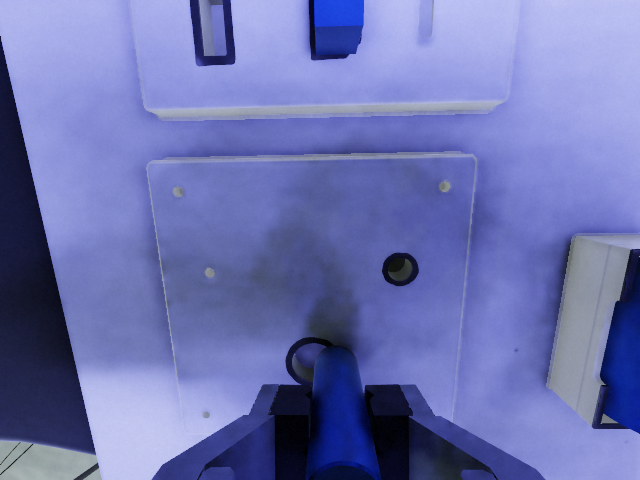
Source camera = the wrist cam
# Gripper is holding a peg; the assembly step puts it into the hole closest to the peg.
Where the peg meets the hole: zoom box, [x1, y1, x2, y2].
[230, 260, 450, 480]
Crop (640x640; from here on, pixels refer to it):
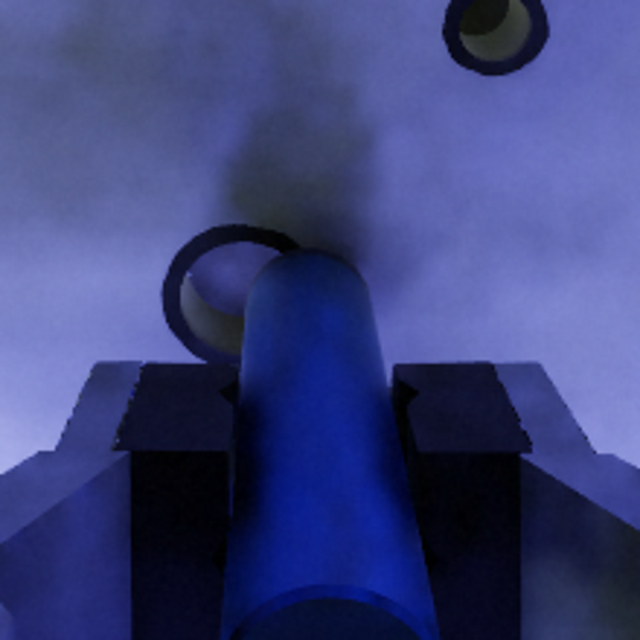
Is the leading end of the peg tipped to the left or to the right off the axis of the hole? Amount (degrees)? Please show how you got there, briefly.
Leading end at [308, 305]
30 mm back along its center line: [317, 481]
If it were straight, that would be at [321, 512]
The difference has a component of 3.9 px to the left
At about 10.72 px/mm, that's 3.9 / 10.72 = 0.4 mm
Its back end leans asin(0.4 / 30) = 1° that way, so its leading end points to the right
Answer: Right, 1°
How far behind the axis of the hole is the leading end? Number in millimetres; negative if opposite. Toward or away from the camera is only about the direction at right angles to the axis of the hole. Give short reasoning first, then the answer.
Leading end at [308, 305], hole at [244, 300]
Gap along the axis ≈ 2.8 mm
Pushed straight in, it lands at [307, 292]
Its miss has a component of 8.1 px toward the viewer
Scale that way ≈ 6.65 px/mm
Offset = 8.1 / 6.65 = 1.2 mm
Answer: -1.2
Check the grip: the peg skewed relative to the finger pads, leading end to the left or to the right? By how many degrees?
0°
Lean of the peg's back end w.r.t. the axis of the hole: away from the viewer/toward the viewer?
Toward
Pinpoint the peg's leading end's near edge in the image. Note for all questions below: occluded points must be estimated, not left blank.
[309, 245]
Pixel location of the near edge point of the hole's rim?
[243, 241]
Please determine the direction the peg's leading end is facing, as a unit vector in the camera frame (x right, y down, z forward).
[0.03, -0.10, 0.99]
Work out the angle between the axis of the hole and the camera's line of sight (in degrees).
36°
